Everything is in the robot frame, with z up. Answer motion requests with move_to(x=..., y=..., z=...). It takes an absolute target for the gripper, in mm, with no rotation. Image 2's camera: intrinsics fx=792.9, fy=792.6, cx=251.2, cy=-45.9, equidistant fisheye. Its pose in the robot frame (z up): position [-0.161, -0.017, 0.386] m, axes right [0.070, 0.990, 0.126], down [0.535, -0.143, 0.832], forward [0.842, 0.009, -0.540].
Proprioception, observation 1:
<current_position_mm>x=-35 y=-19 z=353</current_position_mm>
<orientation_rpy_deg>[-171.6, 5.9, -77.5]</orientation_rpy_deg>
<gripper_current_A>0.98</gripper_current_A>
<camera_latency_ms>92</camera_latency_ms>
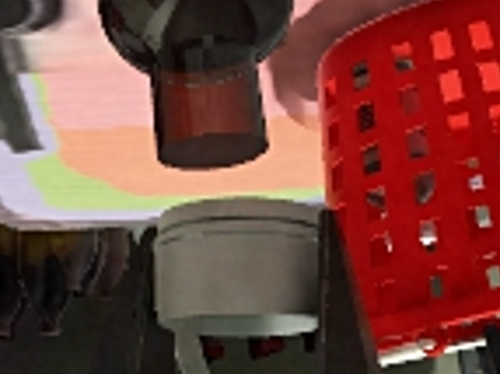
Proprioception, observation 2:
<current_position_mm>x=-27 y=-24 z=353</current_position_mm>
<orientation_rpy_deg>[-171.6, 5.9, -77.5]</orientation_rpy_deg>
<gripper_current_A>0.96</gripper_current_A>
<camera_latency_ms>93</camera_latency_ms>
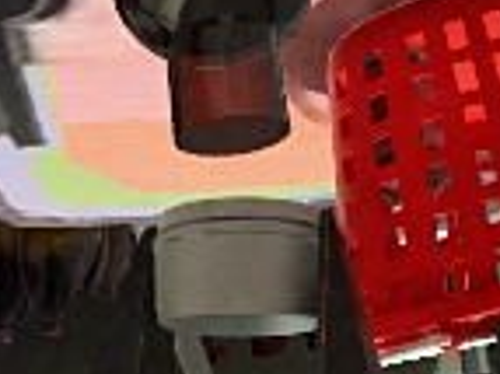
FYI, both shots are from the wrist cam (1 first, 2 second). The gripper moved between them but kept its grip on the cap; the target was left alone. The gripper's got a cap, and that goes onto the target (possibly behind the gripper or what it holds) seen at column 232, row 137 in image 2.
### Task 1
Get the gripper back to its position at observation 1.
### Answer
move_to(x=-35, y=-19, z=353)
